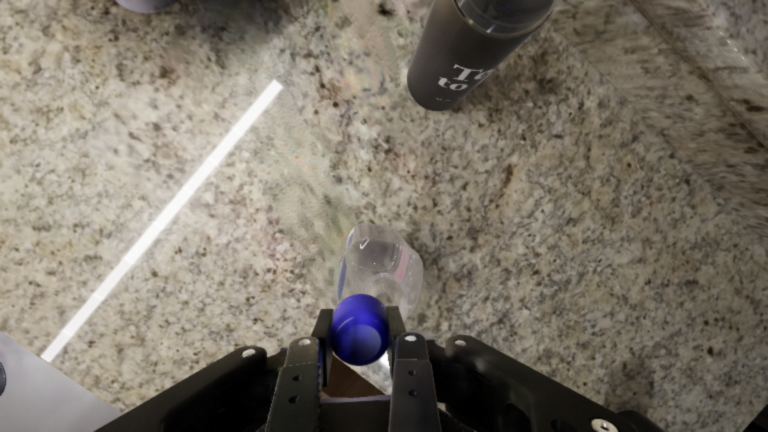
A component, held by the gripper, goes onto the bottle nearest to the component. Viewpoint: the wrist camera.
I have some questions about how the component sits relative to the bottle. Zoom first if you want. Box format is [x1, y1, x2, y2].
[270, 250, 420, 400]
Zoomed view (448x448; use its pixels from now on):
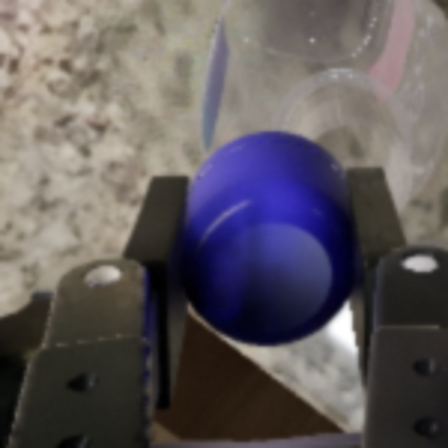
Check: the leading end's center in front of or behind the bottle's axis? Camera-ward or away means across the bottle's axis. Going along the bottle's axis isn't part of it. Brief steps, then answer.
Leading end at (270, 208), bottle at (350, 178)
Gap along the axis ≈ 13.8 mm
Pushed straight on, it lands at (271, 177)
Its miss has a component of 9.6 px toward the viewer
Scale that way ≈ 4.84 px/mm
Offset = 9.6 / 4.84 = 2.0 mm
So: In front
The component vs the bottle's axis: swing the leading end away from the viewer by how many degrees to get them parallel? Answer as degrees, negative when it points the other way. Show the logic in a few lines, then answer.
If it were straight, the component would be seen about 25° from end-on
It's seen about 30° from end-on
Its tail end leans 30 - 25 = 5° away from the viewer, so its leading end points toward the viewer
So: +5
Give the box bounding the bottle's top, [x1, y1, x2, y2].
[288, 116, 412, 239]
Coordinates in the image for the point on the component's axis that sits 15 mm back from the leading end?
(270, 257)
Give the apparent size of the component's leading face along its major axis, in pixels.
168
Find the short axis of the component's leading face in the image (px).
153
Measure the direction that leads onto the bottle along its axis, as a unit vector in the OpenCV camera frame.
[-0.07, -0.09, 0.99]
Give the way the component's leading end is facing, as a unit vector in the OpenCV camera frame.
[-0.08, -0.18, 0.98]
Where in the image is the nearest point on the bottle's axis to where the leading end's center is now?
(356, 209)
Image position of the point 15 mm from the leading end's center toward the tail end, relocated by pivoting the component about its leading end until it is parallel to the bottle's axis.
(269, 249)
